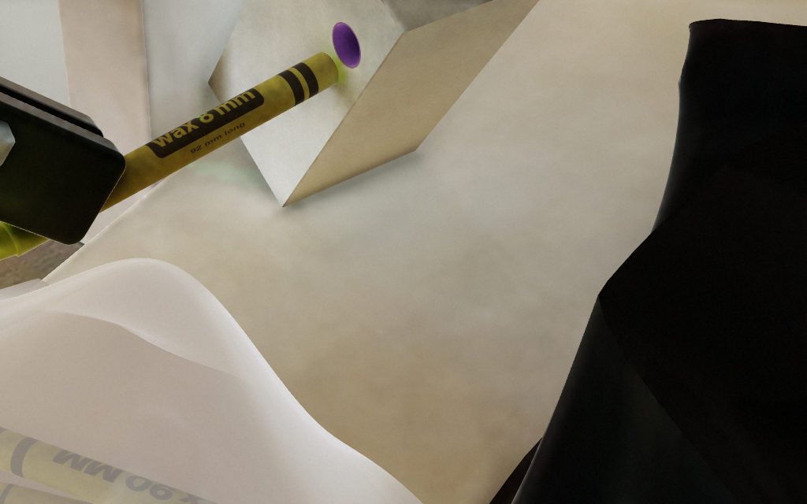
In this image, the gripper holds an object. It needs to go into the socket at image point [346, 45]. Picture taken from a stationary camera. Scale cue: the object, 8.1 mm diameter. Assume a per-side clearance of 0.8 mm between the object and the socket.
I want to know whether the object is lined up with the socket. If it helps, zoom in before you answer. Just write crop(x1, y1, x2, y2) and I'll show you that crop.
crop(190, 0, 380, 190)
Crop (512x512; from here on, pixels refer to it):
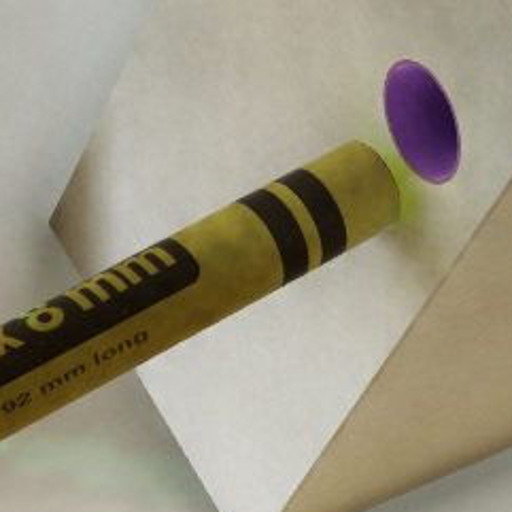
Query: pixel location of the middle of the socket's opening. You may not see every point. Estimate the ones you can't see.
[421, 122]
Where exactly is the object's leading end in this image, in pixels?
[373, 182]
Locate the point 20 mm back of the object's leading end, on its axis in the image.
[183, 284]
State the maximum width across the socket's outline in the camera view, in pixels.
120
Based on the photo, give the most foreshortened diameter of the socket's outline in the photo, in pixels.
62
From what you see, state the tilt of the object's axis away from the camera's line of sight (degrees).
62
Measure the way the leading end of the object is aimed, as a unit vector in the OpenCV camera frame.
[0.76, -0.48, 0.44]
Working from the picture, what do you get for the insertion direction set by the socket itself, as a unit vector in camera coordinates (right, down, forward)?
[0.78, -0.37, 0.51]
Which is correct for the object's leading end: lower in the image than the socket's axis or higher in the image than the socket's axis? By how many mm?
3.3 mm lower
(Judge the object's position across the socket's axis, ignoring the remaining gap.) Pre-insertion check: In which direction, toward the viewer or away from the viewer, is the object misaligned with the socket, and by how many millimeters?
Away from the viewer, 9.1 mm
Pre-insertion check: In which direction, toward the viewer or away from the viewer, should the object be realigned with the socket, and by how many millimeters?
Toward the viewer, 9.1 mm
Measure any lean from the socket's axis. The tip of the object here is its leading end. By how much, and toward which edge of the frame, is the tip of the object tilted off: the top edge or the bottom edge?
7° toward the top edge
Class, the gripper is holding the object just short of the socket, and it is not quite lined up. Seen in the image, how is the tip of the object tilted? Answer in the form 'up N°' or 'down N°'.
up 7°
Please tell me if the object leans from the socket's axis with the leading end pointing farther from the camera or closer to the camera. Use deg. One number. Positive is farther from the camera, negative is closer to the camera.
-3
